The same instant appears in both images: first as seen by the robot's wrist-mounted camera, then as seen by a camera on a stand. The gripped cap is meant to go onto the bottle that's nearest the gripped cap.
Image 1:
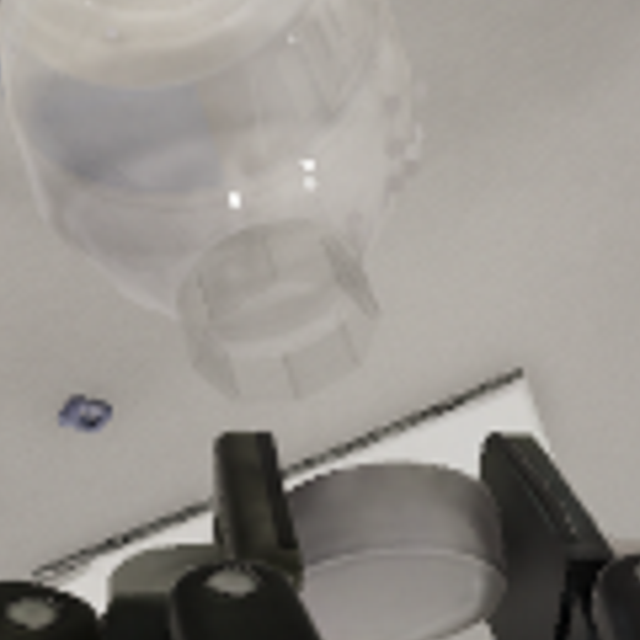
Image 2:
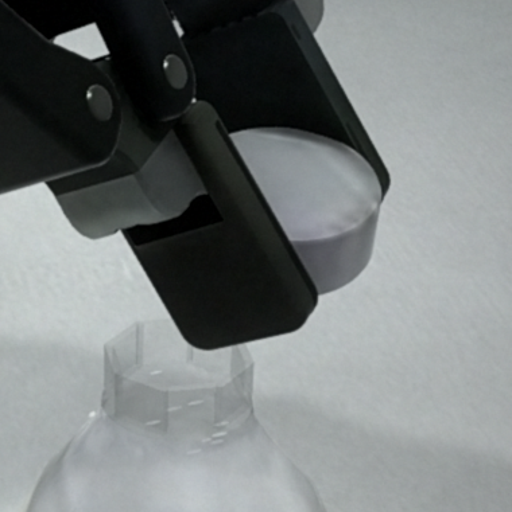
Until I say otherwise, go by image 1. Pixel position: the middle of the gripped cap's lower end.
(378, 519)
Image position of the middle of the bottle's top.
(287, 342)
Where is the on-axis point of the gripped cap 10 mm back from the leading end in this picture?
(385, 591)
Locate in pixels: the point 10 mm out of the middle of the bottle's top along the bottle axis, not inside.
(306, 403)
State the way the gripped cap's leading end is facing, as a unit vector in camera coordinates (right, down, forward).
[0.00, -0.77, 0.64]
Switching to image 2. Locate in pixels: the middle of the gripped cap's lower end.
(277, 241)
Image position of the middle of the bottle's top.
(178, 352)
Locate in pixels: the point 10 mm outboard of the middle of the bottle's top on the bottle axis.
(179, 298)
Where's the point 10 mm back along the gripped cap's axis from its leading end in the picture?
(283, 190)
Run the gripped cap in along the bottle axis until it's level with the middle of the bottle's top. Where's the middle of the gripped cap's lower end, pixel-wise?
(272, 347)
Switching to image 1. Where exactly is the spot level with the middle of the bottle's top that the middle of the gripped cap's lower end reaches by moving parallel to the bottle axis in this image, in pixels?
(339, 401)
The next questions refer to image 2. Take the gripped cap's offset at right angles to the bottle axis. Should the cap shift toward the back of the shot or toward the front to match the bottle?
Toward the front
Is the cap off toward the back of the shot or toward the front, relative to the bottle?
Toward the back
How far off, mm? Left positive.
-15.0 mm
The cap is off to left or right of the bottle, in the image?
Right
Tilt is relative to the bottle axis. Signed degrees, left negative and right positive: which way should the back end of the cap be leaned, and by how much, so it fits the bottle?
-3°
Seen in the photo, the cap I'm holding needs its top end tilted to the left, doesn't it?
Yes
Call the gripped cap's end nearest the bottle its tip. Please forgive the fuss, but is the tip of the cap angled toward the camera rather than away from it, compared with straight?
No
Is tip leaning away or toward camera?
away
